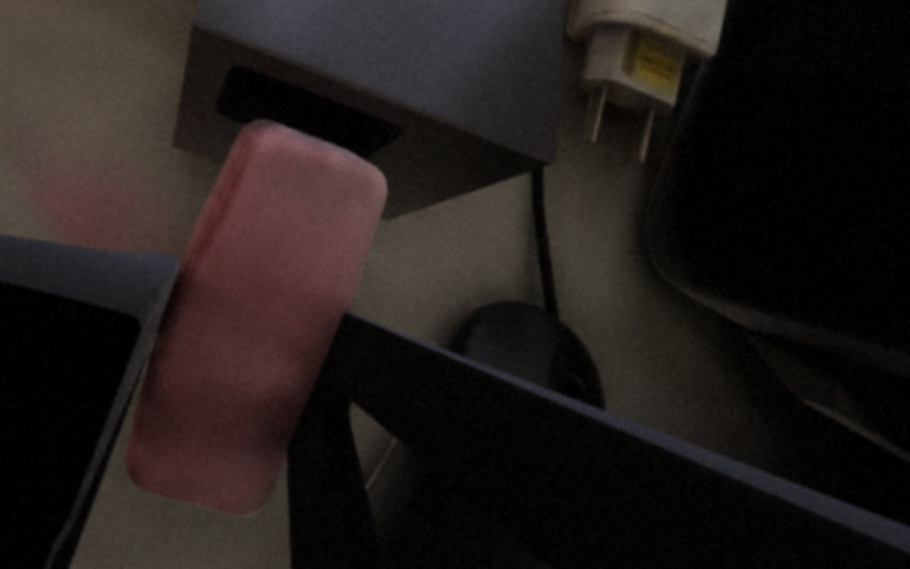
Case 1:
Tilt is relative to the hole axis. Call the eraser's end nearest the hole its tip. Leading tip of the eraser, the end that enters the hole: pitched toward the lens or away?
Toward the lens

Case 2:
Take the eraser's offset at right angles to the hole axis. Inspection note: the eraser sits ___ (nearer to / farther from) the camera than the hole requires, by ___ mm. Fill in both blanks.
Nearer to, 4.5 mm

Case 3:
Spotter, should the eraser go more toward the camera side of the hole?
No

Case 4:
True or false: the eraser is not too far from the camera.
True

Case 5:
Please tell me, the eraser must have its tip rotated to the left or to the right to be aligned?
To the left.

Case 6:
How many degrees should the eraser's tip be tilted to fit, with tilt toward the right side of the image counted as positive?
-6°

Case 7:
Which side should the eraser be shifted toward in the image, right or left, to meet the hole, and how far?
Left, 2.9 mm

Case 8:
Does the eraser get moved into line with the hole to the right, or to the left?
left
